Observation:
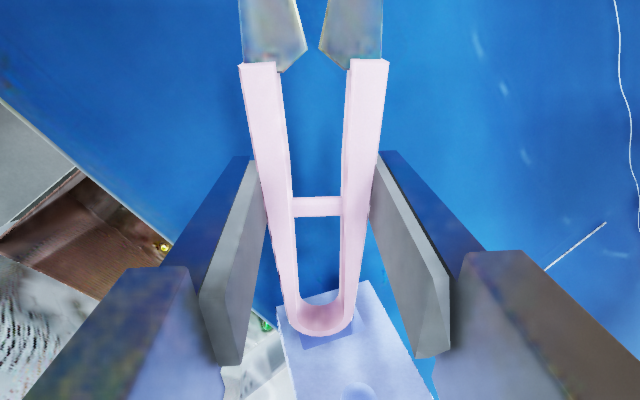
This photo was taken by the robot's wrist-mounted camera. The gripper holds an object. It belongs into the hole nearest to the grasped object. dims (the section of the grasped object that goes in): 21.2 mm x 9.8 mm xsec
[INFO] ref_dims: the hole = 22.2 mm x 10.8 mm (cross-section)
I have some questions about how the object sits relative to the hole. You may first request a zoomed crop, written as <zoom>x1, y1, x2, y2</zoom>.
<zoom>160, 60, 500, 400</zoom>
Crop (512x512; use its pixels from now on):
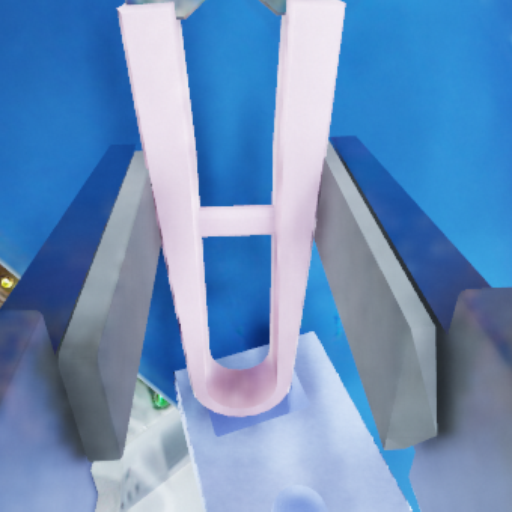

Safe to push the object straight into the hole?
Not yet. Swing the object's rear end 9° towards the camera, pivoting on its leading end. Turn it 16° counterclockwise, as seen from its rear end. Move the object 3 mm right and 4 mm away from the camera. Then push it straight in.

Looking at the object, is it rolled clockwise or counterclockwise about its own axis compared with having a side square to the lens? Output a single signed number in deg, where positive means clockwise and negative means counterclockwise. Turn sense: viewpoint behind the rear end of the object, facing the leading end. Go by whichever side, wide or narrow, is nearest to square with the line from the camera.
-1

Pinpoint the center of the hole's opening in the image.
(256,399)

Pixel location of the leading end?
(241,397)

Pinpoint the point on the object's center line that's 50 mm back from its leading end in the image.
(235,185)

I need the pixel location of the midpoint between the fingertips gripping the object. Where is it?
(235,186)

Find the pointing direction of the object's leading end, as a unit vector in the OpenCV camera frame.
[0.02, 0.87, 0.50]

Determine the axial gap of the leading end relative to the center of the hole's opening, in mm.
8 mm

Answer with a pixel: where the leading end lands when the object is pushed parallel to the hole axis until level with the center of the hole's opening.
(242,416)

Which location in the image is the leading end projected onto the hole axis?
(256,380)
